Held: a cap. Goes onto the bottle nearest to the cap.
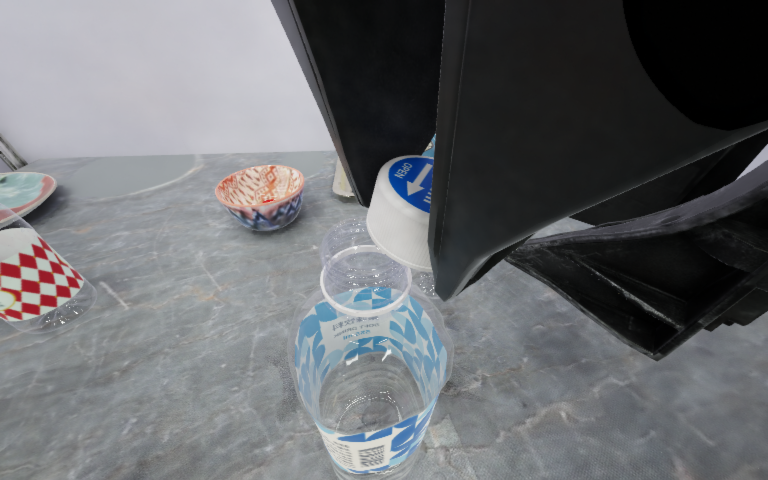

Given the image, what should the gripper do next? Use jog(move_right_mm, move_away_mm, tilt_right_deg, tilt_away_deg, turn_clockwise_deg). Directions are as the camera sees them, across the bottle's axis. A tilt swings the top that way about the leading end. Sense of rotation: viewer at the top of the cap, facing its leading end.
jog(-15.2, 0.8, -11, 4, 0)
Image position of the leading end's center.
[420, 228]
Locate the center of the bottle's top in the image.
[366, 239]
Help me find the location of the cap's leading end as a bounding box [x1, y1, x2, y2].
[366, 195, 472, 272]
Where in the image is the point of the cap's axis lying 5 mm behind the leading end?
[425, 215]
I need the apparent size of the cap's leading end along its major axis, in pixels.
111 px
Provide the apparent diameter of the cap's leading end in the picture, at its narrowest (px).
70 px
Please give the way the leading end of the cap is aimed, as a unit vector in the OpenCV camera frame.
[-0.21, 0.69, 0.69]
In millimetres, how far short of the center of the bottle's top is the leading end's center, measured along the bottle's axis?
5.4 mm
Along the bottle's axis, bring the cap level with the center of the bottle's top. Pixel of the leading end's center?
[418, 243]
